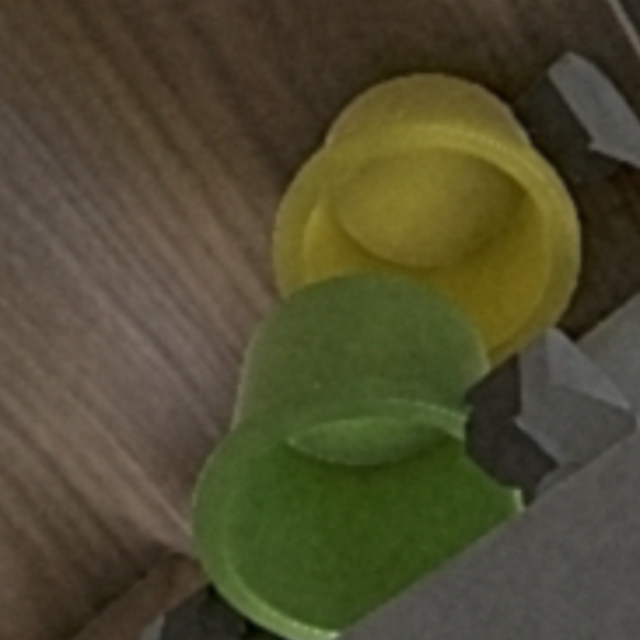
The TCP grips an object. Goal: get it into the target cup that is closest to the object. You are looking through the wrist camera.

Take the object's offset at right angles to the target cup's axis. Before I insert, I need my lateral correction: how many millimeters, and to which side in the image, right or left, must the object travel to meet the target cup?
9.8 mm, right
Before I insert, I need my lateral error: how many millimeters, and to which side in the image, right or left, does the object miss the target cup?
9.8 mm, left
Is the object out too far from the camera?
Yes
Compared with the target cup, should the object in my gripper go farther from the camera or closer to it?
It should go closer to the camera.
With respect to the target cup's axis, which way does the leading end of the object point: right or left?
Left
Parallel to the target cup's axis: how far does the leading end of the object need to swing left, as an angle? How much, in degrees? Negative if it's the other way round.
-3
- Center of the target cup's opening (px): (426, 261)
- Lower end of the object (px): (365, 373)
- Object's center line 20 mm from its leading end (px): (368, 453)
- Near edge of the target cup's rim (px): (431, 146)
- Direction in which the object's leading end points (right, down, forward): [-0.03, -0.58, 0.81]
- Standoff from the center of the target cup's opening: 29.1 mm
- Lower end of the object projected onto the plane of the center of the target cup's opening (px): (371, 283)
